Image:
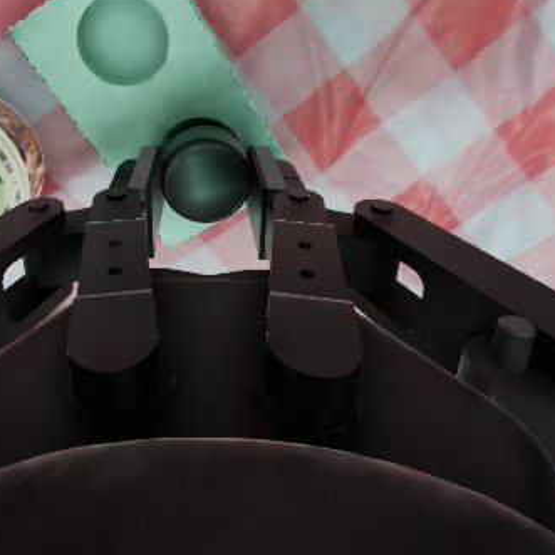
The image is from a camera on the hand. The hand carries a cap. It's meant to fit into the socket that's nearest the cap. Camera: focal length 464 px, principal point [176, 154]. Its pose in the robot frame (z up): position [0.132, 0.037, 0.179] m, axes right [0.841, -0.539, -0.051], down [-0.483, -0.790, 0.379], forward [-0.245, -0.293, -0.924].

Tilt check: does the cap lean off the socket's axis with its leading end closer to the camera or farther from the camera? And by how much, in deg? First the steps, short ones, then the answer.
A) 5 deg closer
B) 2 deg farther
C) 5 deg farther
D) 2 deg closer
Leading end at [205, 166]
10 mm back along its center line: [205, 175]
If it were straight, that would be at [205, 178]
The difference has a component of 2.3 px closer to the camera
At about 2.71 px/mm, that's 2.3 / 2.71 = 0.8 mm
Its rear end leans asin(0.8 / 10) = 5° that way, so its leading end points farther from the camera
So: C

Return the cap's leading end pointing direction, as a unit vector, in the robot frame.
[-0.05, -0.07, -1.00]

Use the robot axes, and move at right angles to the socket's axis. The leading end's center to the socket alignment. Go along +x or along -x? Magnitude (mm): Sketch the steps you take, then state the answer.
Move right ≈ -1.7 mm, along [0.86, -0.52, 0.00]
Move farther from the camera ≈ -1.9 mm, along [-0.52, -0.86, 0.00]
x: -1.7 × 0.86 + -1.9 × -0.52 = -0.5 mm
So: -x, 0.5 mm

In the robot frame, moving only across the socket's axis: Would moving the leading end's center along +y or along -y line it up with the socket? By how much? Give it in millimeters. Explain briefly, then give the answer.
Move right ≈ -1.7 mm, along [0.86, -0.52, 0.00]
Move farther from the camera ≈ -1.9 mm, along [-0.52, -0.86, 0.00]
y: -1.7 × -0.52 + -1.9 × -0.86 = 2.5 mm
So: +y, 2.5 mm

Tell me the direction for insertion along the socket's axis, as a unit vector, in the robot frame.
[0.00, 0.00, -1.00]

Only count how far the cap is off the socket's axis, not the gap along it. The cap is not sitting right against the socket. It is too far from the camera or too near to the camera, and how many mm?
Too far from the camera, by 1.9 mm.

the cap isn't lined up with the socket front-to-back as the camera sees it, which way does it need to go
forward, toward the camera
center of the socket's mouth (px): [200, 158]
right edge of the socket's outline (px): [243, 157]
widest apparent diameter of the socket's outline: 85 px
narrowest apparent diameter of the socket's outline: 78 px
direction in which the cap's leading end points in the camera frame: [0.05, -0.30, 0.95]
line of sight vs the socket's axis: 23 deg
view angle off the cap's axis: 19 deg
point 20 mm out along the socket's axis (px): [200, 182]
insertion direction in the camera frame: [0.05, -0.38, 0.92]
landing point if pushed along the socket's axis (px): [205, 162]
